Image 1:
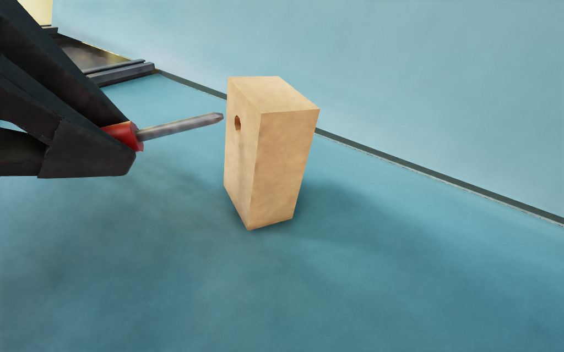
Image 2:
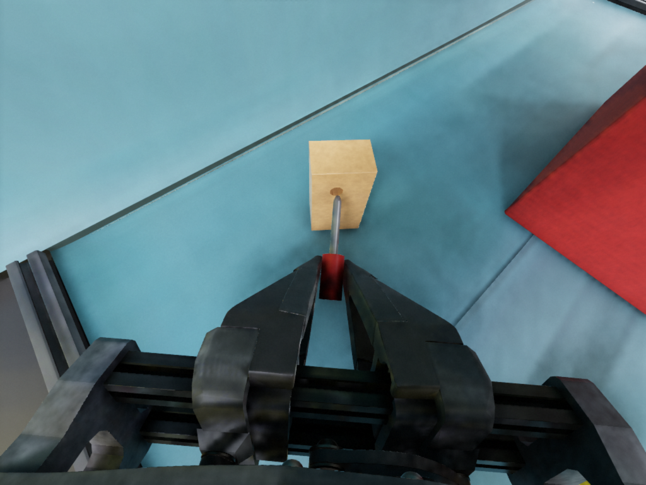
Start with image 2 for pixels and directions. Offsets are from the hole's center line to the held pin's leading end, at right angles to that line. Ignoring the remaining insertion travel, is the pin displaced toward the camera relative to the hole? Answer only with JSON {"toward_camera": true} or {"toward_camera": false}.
{"toward_camera": true}
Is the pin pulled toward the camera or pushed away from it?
pulled
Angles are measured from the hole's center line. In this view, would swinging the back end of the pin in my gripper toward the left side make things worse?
Yes
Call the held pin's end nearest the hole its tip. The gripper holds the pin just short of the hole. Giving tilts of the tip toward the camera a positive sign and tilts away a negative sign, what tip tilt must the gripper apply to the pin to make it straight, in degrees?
-13.4°
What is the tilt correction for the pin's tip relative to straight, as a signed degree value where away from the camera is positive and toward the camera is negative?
+13.4°
